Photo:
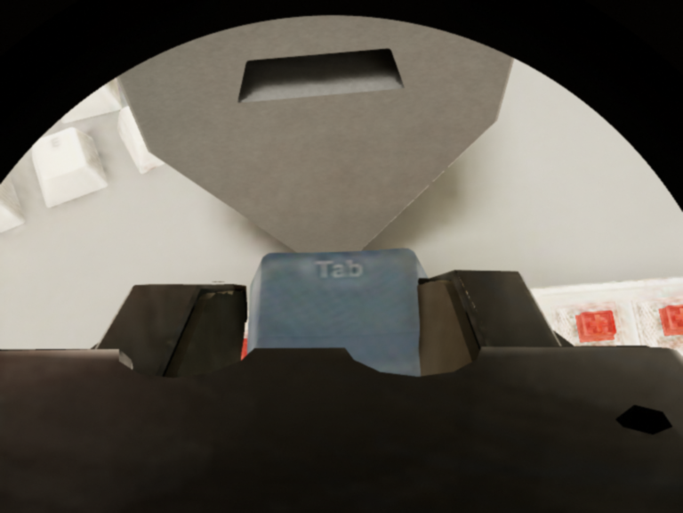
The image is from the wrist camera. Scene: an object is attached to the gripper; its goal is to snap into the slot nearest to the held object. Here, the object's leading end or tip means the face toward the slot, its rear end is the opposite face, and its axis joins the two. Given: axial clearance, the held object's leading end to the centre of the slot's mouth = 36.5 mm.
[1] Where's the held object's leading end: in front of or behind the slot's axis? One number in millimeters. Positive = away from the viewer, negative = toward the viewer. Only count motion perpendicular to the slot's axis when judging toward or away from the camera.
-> -2

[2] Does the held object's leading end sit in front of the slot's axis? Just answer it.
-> Yes

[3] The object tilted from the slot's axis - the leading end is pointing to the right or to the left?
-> Right

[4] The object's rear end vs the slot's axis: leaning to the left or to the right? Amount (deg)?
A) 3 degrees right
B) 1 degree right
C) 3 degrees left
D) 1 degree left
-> C

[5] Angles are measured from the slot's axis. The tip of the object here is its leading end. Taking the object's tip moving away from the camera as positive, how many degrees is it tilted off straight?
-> 10°

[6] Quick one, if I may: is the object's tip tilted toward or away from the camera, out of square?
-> Away

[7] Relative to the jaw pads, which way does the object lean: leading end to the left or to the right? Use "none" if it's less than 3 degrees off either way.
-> none

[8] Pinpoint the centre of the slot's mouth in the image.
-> (320, 75)

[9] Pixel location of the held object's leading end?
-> (338, 262)

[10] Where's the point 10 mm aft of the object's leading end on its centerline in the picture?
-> (340, 319)

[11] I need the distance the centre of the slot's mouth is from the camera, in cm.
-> 14.5 cm

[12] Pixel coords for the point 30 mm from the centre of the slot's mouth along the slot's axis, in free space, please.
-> (336, 230)

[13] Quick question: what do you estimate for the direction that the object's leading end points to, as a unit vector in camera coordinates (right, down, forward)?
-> [-0.03, -0.82, 0.57]

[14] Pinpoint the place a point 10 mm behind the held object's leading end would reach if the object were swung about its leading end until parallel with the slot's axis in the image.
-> (345, 324)

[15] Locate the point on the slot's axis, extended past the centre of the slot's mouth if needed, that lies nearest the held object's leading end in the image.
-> (340, 268)

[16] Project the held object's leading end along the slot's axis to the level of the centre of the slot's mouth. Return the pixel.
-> (318, 67)
